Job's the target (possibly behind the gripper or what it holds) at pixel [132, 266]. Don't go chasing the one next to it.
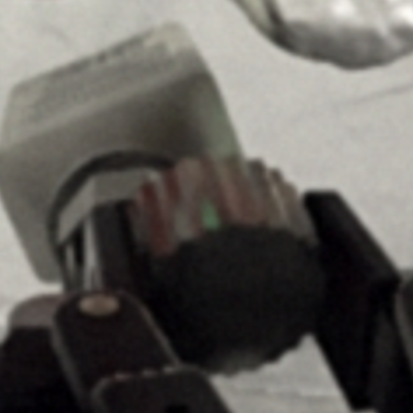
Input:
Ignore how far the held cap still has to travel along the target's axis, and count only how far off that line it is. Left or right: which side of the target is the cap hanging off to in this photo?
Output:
right
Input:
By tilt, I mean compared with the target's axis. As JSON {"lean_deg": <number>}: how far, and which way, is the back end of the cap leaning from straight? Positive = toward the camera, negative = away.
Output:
{"lean_deg": -13.9}
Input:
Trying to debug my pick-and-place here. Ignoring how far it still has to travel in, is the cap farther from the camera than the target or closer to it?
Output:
Closer
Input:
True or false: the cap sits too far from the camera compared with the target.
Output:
False
